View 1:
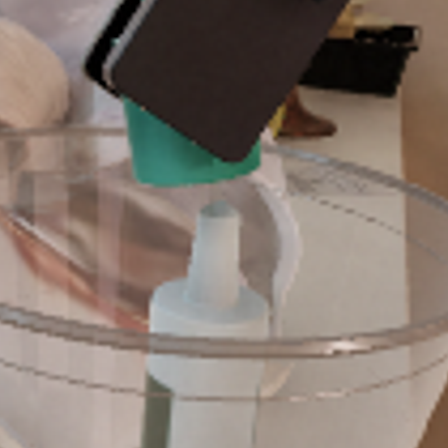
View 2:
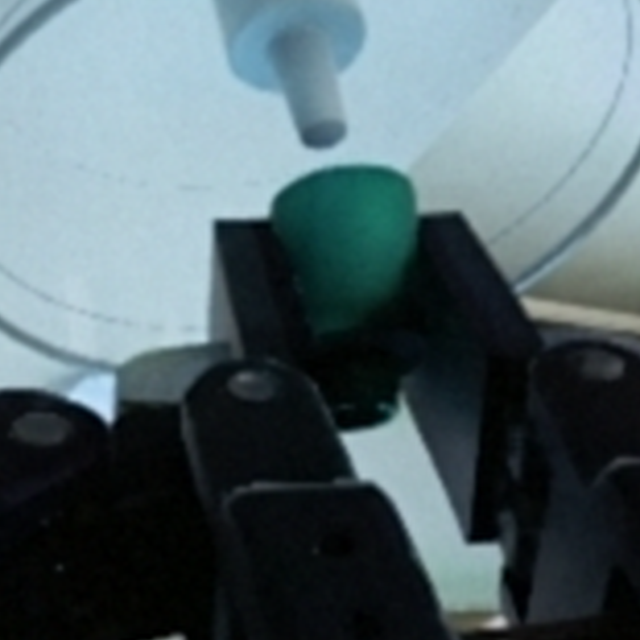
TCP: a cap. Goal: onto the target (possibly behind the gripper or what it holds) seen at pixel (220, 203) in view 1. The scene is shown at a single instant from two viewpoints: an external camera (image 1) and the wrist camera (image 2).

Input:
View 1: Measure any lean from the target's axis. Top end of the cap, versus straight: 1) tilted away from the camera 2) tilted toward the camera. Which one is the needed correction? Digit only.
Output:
2

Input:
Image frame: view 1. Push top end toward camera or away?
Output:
toward

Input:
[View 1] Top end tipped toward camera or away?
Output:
away

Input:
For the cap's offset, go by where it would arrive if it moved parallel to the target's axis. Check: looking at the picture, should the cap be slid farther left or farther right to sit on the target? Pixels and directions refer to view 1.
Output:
Farther right

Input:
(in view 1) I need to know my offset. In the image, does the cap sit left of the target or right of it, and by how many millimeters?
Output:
Left of it, 3.8 mm

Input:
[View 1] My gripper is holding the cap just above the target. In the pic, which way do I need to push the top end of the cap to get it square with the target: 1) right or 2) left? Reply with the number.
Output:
1

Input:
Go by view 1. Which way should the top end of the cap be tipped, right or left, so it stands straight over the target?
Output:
It should be tipped right.

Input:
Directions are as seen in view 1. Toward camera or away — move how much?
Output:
2.3 mm away from the camera.

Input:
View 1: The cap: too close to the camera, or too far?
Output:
Too close
